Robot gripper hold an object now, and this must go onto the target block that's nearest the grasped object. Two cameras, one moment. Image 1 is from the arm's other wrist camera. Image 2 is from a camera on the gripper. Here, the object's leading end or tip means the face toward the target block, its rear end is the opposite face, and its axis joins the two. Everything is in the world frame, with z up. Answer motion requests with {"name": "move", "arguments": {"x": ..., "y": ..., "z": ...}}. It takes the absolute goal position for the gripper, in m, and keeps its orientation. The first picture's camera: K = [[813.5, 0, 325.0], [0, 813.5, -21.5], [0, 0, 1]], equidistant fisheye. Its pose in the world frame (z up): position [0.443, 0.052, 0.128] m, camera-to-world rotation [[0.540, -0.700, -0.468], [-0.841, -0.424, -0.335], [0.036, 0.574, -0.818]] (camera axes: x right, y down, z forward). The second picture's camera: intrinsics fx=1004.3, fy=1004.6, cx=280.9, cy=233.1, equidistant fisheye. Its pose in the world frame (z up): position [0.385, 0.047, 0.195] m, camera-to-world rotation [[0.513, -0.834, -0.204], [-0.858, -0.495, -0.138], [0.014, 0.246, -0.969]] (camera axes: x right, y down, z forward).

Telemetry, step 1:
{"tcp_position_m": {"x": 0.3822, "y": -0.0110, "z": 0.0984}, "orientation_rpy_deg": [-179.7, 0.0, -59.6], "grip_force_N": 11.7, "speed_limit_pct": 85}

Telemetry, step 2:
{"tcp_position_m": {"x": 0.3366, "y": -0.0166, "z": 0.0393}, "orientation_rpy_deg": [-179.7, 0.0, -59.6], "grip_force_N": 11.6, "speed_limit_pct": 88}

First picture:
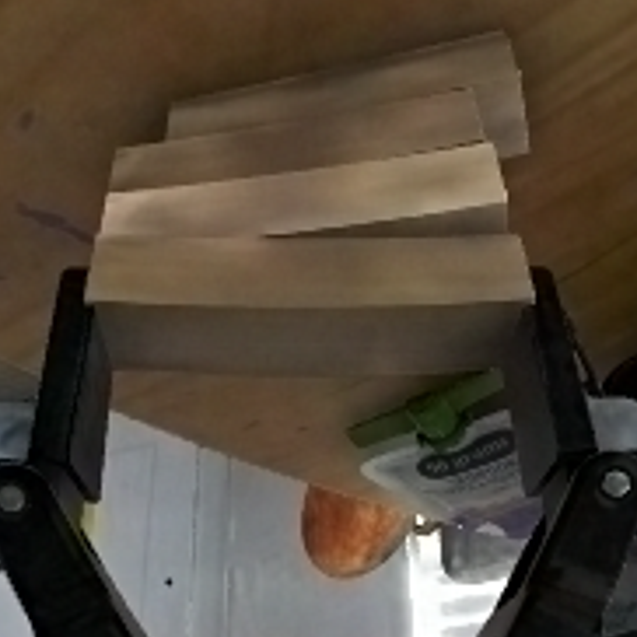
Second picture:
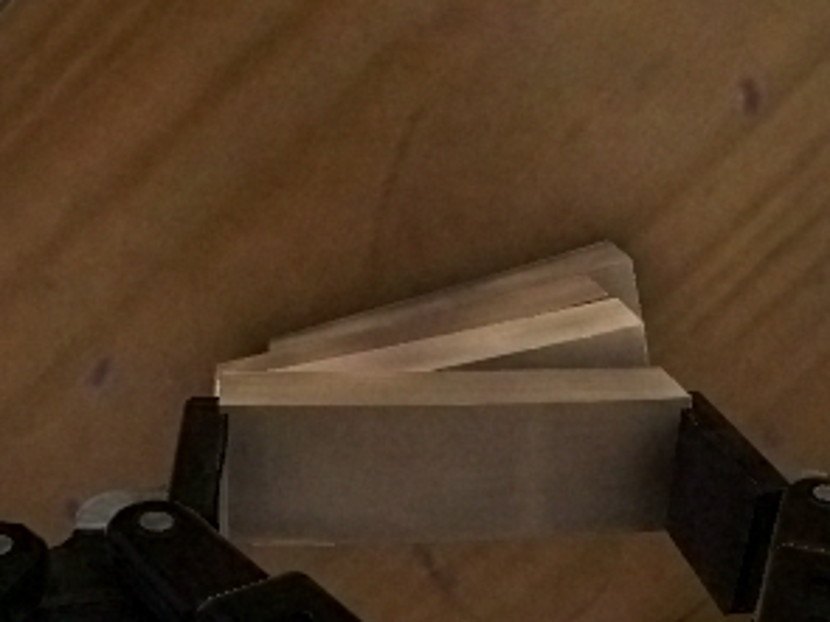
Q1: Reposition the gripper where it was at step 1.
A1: {"name": "move", "arguments": {"x": 0.3822, "y": -0.0110, "z": 0.0984}}

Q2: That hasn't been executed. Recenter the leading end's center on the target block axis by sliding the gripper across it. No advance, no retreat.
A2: {"name": "move", "arguments": {"x": 0.3364, "y": -0.0166, "z": 0.0393}}

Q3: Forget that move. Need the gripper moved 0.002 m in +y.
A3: {"name": "move", "arguments": {"x": 0.3366, "y": -0.0146, "z": 0.0393}}
